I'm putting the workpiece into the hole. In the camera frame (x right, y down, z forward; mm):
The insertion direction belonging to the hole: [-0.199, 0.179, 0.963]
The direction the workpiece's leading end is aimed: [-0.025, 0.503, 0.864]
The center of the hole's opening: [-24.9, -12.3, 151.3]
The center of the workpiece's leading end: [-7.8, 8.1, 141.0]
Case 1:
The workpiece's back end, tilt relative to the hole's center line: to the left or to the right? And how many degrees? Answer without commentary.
9° left
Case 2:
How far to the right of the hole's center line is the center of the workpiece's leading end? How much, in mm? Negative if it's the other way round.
15.5
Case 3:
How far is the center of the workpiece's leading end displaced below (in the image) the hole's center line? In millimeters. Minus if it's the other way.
21.9
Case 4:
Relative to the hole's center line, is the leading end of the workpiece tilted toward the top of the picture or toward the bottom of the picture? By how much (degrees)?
20° down
